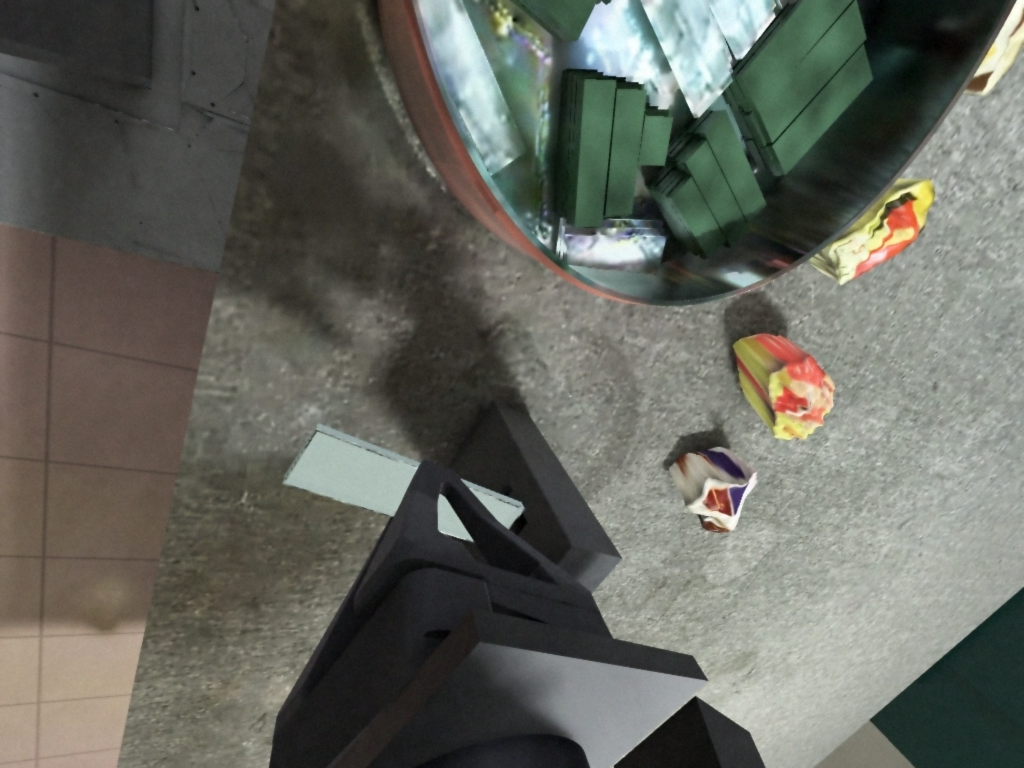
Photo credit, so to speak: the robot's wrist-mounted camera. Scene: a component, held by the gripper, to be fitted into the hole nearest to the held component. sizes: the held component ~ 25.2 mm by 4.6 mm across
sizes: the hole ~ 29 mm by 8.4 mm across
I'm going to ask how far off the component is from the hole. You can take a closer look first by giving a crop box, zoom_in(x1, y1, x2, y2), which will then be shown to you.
zoom_in(300, 380, 550, 630)
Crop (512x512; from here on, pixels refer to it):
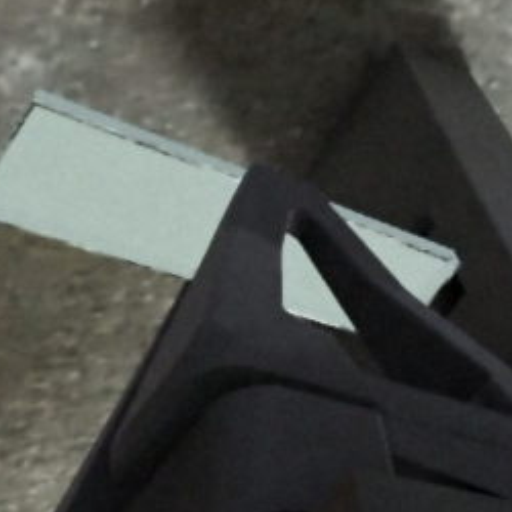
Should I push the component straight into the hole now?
No. Tilt the component's tail end 4° down in the image, pivoting on its leading end. Shift the component 5.6 mm down in the image. Then guide it straight in.
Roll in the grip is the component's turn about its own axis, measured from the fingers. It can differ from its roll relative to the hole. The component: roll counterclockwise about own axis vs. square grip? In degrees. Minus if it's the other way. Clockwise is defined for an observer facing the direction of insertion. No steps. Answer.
2
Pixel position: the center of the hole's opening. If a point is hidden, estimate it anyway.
(423, 324)
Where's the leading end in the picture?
(425, 297)
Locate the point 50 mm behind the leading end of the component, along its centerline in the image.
(232, 231)
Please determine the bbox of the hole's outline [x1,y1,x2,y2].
[385, 264, 465, 384]
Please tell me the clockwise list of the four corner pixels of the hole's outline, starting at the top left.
(452, 264), (465, 292), (395, 384), (385, 354)
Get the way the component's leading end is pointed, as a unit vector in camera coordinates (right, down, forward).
[0.76, 0.43, 0.49]
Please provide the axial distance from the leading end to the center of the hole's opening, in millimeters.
1.6 mm
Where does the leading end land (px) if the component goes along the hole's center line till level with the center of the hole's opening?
(430, 299)
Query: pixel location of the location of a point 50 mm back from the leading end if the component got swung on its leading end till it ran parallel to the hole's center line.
(226, 248)
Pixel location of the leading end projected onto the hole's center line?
(418, 323)
